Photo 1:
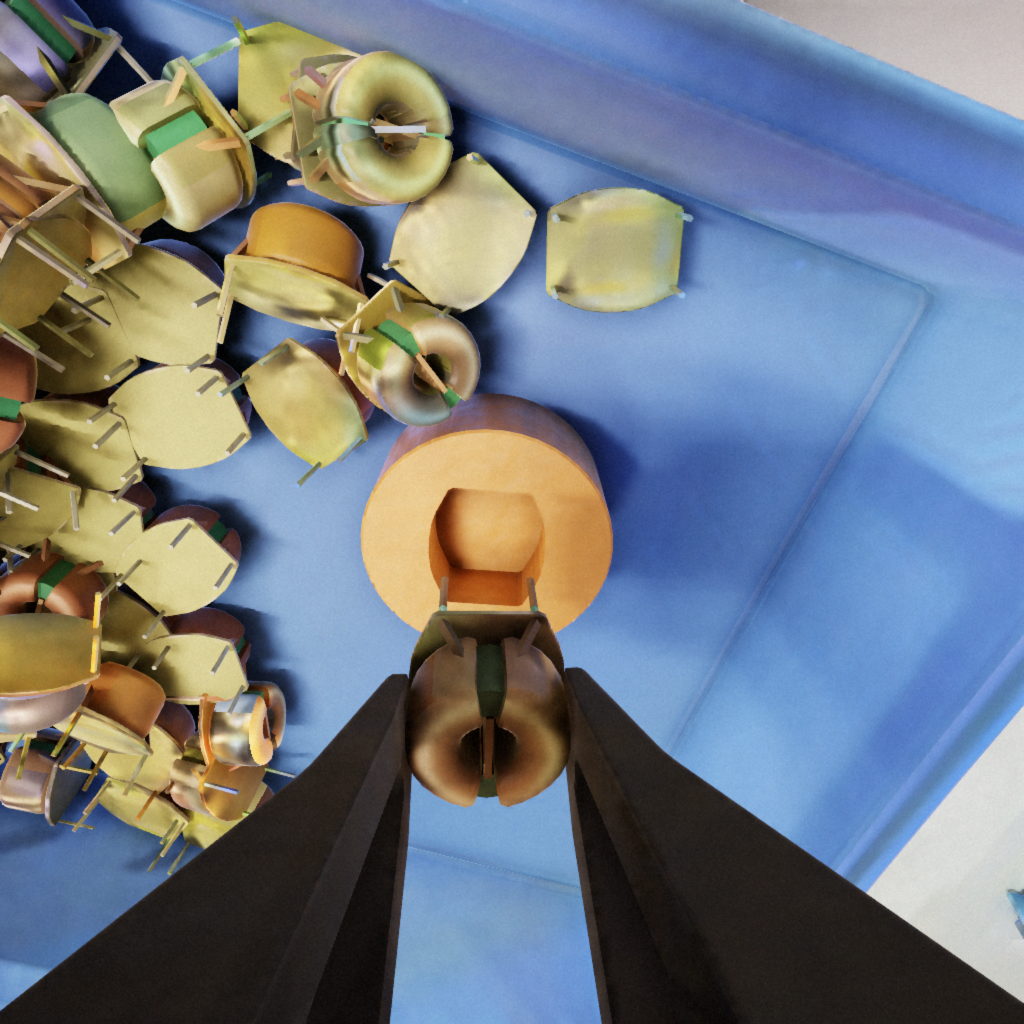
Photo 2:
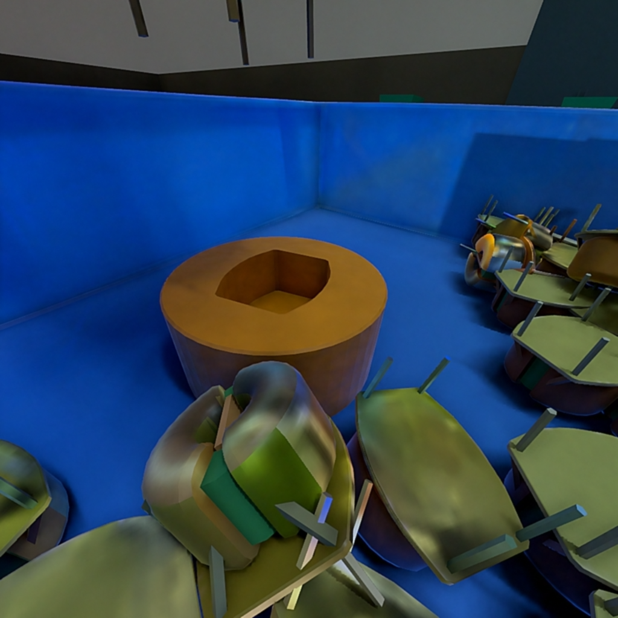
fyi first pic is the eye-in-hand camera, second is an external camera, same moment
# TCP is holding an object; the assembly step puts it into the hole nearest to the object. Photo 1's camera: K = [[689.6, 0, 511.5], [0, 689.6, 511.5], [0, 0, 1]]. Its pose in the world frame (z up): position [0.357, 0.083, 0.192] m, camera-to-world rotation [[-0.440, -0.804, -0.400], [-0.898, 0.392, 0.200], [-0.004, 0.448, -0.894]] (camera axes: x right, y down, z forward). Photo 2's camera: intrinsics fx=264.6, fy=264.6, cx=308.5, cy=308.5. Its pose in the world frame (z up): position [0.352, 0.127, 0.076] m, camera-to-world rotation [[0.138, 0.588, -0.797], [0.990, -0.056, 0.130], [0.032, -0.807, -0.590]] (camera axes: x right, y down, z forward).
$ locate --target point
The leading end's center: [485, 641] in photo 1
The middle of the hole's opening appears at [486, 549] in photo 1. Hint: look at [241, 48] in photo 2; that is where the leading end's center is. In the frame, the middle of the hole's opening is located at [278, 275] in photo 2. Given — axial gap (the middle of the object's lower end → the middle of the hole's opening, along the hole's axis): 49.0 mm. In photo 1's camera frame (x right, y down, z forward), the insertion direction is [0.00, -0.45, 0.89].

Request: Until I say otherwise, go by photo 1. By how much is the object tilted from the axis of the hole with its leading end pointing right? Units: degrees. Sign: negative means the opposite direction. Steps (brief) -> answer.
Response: Leading end at [485, 641]
20 mm back along its center line: [487, 714]
If it were straight, that would be at [480, 715]
The difference has a component of 6.9 px right
At about 6.01 px/mm, that's 6.9 / 6.01 = 1.1 mm
Its rear end leans asin(1.1 / 20) = 3° that way, so its leading end points left
So: -3

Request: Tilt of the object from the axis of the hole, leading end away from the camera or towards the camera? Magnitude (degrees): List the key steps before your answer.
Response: If it were straight, the object would be seen about 37° from end-on
It's seen about 37° from end-on
Its rear end leans 37 - 37 = 0°
So: 0 deg

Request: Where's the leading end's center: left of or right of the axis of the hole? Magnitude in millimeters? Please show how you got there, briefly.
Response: Leading end at [485, 641], hole at [486, 549]
Gap along the axis ≈ 49.0 mm
Pushed straight in, it lands at [492, 523]
Its miss has a component of 4.1 px right
Scale that way ≈ 3.87 px/mm
Offset = 4.1 / 3.87 = 1.1 mm
So: Right, 1.1 mm

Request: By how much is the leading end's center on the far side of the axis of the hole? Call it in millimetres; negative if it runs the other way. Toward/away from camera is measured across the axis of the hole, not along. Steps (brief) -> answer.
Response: Photo 1: leading end at [485, 641], hole at [486, 549]
Photo 2: leading end at [241, 48], hole at [278, 275]
Let g be the gap along the axis, d the offset away from photo 1's camera, and s the offset to the right in photo 1
s ≈ 1.0 mm
In photo 1 it looks 17.6 mm out along the axis: 0.5 g + 0.87 d - 0.01 s = 17.6
In photo 2 it looks 39.8 mm out along the axis: 0.87 g + 0.42 d + 0.23 s = 39.8
Solving: g = 49.4 mm, d = -8.2 mm
So: -8.2
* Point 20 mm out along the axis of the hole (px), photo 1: [483, 592]
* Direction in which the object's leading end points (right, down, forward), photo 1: [-0.05, -0.44, 0.90]
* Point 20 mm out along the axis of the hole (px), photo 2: [275, 208]
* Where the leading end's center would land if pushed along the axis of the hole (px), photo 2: [262, 286]

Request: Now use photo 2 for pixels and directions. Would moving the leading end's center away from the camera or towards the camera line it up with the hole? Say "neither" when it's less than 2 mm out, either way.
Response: Away

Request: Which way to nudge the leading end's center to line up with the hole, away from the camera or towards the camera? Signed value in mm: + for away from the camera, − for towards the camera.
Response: 6.2
